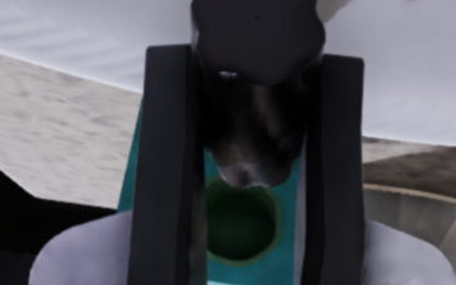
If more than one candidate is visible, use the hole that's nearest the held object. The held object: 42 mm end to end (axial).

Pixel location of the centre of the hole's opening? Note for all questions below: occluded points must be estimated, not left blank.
(235, 217)

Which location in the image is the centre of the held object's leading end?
(253, 144)

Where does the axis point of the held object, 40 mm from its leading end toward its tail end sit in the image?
(249, 25)

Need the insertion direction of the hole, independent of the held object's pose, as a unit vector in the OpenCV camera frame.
[-0.02, 0.34, 0.94]

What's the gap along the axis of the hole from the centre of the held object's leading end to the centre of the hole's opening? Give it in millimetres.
Can't tell exactly from nearly end-on: probably 33 to 51 mm. A side view would help.

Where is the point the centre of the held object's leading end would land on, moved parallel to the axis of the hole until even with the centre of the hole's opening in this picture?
(257, 198)

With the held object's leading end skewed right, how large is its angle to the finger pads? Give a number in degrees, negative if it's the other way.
2

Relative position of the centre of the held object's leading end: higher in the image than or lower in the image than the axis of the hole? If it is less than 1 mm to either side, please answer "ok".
higher

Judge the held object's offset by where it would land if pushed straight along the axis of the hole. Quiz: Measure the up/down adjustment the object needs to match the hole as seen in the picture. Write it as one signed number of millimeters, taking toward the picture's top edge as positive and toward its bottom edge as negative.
-4.0 mm

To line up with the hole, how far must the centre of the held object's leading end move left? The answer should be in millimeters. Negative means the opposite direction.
4.3

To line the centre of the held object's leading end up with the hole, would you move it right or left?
left

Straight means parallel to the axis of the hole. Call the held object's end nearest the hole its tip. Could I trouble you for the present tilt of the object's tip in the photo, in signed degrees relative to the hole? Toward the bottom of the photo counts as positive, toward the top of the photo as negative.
+4°
